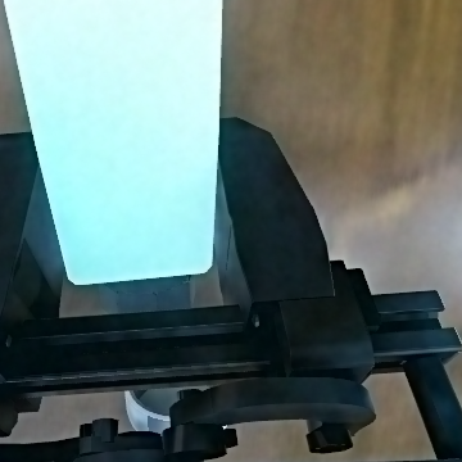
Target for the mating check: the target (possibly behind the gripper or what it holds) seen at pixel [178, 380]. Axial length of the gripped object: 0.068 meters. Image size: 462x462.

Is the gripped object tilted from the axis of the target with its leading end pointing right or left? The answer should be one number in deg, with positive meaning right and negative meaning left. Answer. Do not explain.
0
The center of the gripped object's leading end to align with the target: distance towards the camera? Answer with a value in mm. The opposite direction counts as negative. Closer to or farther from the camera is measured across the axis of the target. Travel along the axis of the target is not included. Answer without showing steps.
-3
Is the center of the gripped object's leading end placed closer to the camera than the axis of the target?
yes
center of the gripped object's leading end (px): (149, 299)
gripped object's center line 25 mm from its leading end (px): (140, 197)
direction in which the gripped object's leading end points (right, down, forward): [0.08, 0.96, 0.28]
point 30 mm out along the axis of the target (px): (171, 273)
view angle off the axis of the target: 53 deg
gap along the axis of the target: 25 mm
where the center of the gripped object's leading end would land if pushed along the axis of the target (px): (156, 390)
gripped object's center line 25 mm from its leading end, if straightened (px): (141, 197)
